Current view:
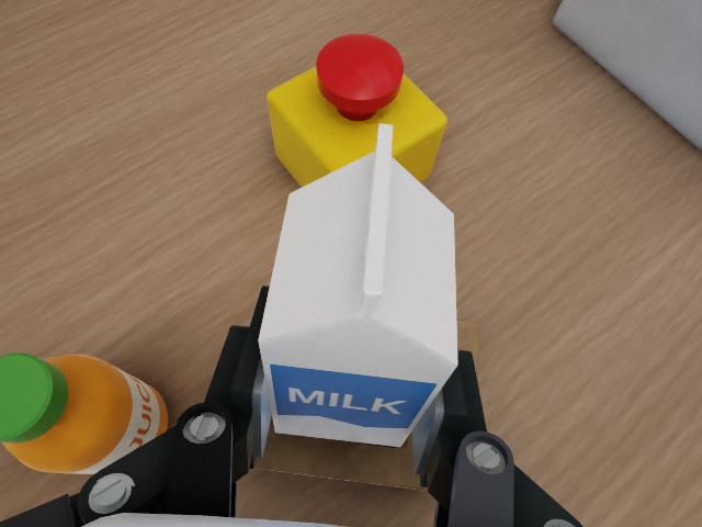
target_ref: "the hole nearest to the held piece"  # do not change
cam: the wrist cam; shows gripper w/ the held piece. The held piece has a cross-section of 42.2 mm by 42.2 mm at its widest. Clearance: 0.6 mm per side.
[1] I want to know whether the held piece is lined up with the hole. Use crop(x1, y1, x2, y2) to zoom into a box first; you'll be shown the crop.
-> crop(120, 157, 490, 527)
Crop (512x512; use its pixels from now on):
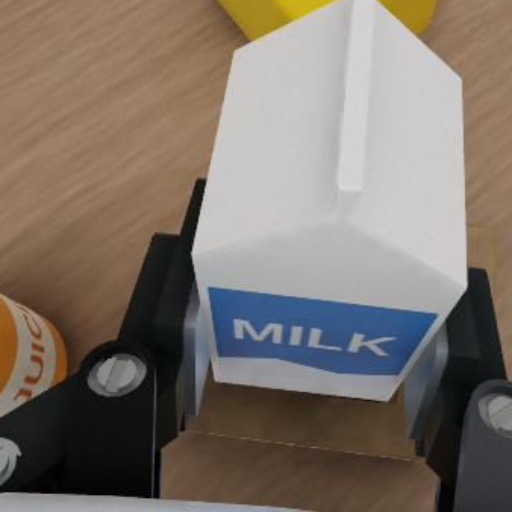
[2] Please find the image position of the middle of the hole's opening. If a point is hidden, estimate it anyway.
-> (325, 312)
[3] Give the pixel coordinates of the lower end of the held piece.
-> (310, 307)
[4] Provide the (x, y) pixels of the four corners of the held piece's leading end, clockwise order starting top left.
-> (241, 224), (394, 242), (389, 402), (213, 382)
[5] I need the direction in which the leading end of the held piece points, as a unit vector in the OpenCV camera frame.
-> [-0.08, 0.54, 0.84]
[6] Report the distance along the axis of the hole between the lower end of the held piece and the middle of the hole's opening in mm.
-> Unclear when looking along the axis: roughly 11 to 32 mm. A side view would help.
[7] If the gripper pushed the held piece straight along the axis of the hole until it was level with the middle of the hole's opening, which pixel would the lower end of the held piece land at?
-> (308, 319)
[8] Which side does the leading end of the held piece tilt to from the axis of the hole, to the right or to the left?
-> left
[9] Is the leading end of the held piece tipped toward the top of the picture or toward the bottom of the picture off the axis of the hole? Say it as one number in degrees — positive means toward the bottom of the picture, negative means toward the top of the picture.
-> 9
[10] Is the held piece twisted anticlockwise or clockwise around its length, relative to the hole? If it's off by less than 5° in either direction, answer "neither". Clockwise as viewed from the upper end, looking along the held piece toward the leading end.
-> neither
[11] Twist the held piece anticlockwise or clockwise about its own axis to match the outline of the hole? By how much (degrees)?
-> 1° clockwise
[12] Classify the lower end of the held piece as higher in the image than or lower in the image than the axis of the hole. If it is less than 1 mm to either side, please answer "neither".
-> lower
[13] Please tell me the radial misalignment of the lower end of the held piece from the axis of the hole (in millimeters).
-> 5.1
